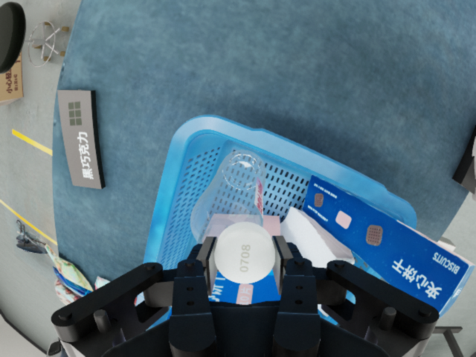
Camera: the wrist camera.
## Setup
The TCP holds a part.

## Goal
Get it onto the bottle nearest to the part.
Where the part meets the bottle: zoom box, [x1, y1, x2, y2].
[180, 150, 340, 310]
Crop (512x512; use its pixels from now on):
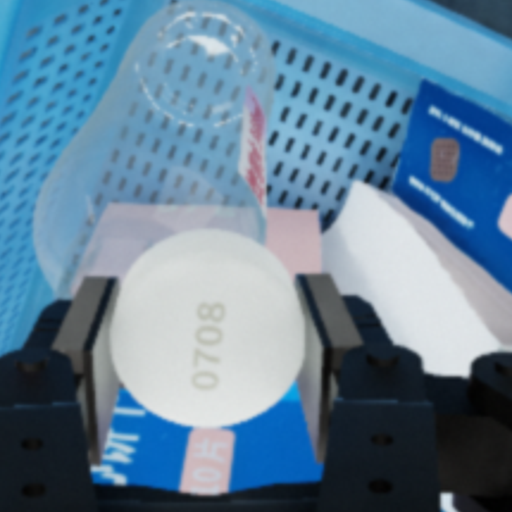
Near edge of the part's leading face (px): (229, 229)
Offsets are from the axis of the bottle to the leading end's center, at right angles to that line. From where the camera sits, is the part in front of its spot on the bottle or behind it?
in front
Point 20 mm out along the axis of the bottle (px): (98, 384)
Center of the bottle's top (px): (119, 323)
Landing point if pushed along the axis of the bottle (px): (210, 297)
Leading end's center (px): (207, 311)
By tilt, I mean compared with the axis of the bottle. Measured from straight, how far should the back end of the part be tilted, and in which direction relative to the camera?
15.0°, away from the camera
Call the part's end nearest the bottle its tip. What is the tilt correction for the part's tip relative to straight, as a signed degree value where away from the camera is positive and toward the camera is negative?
-15.0°
